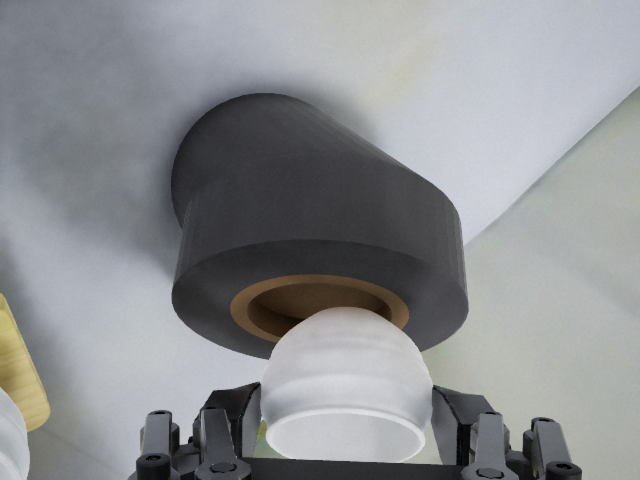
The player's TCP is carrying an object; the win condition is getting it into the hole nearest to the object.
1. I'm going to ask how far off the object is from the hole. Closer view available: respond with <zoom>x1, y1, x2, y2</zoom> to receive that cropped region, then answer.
<zoom>140, 150, 470, 480</zoom>
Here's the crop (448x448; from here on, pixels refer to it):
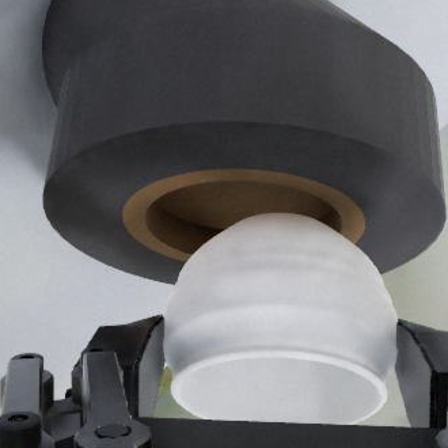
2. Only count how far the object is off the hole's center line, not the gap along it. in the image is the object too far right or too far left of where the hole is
too far right
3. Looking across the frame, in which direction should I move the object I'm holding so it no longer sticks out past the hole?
To the left.
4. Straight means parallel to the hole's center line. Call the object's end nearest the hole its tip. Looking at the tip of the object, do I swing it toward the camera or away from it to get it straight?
Toward
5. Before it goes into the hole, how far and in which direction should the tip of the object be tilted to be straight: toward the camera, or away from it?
7° toward the camera
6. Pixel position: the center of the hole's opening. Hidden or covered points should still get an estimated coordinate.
(243, 225)
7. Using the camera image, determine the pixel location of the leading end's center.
(280, 240)
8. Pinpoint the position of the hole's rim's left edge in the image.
(145, 222)
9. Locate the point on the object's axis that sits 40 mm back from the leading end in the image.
(278, 379)
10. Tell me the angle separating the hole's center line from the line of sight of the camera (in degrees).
66 degrees
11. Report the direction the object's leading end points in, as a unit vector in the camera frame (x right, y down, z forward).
[0.04, -0.79, 0.62]
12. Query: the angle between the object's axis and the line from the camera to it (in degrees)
60 degrees
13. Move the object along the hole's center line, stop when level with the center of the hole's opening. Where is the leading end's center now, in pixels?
(281, 225)
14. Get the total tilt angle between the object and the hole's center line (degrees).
7 degrees
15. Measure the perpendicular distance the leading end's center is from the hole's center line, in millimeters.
11 mm
